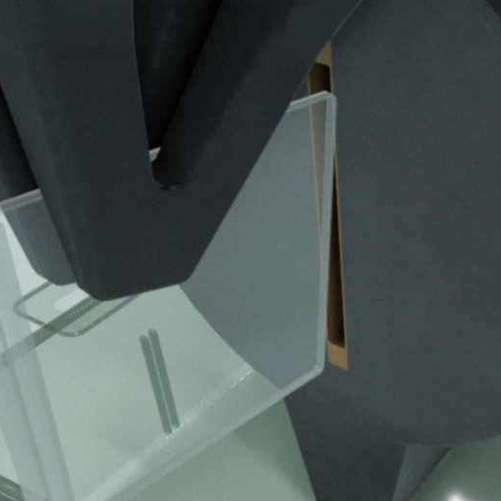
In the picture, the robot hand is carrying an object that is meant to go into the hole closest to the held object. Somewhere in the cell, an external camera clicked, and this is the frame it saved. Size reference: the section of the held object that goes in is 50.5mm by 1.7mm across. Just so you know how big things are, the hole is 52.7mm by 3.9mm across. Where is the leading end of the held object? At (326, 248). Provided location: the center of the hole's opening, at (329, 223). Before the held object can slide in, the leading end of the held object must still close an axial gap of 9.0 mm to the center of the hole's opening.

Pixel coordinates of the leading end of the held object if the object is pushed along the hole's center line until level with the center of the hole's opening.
(357, 223)
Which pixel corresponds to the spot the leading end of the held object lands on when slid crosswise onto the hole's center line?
(297, 246)
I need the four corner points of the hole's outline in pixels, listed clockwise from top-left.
(307, 60), (329, 67), (345, 349), (328, 342)
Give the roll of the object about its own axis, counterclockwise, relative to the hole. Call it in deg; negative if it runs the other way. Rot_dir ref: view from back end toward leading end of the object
-4.3
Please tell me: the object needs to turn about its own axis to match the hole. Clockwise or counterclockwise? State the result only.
Counterclockwise
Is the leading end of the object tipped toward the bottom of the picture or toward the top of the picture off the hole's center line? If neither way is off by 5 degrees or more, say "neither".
Down
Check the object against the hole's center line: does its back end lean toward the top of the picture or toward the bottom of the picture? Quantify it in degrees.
8.1 degrees up
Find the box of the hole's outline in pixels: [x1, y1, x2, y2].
[307, 60, 345, 349]
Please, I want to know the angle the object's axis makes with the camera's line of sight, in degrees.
50.0
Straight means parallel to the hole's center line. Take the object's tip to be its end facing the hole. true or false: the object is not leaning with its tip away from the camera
true
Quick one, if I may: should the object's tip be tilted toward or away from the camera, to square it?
Away
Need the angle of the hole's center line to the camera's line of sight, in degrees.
46.1
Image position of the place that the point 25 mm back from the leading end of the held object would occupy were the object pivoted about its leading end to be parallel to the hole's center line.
(226, 327)
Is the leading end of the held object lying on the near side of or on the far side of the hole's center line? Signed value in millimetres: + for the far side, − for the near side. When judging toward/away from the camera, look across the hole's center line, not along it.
-5
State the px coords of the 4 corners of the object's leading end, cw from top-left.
(328, 88), (337, 92), (324, 371), (317, 367)
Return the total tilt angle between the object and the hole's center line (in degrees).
8.5
